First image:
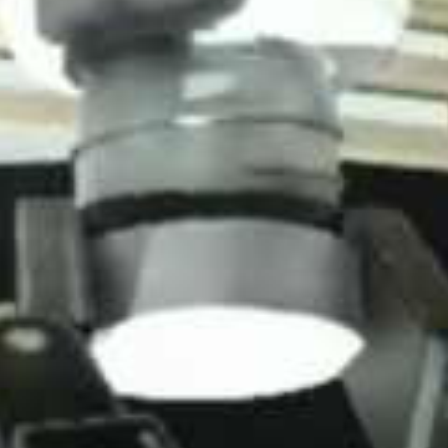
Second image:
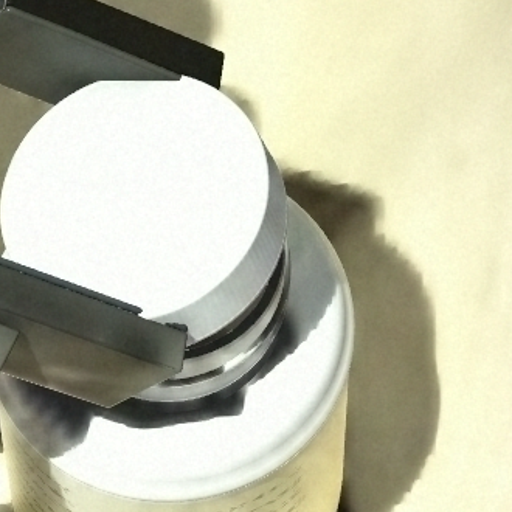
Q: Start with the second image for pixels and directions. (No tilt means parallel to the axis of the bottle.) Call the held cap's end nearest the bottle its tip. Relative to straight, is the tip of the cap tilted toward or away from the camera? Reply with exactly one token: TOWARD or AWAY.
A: TOWARD

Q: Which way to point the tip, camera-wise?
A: Away from the camera.

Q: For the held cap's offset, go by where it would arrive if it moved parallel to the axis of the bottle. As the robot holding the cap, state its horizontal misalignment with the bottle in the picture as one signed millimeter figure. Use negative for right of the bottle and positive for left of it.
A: +1.8 mm

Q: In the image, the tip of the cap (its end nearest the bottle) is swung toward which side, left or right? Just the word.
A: right

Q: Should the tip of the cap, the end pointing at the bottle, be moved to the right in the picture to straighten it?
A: No

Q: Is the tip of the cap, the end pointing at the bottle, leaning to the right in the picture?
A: Yes
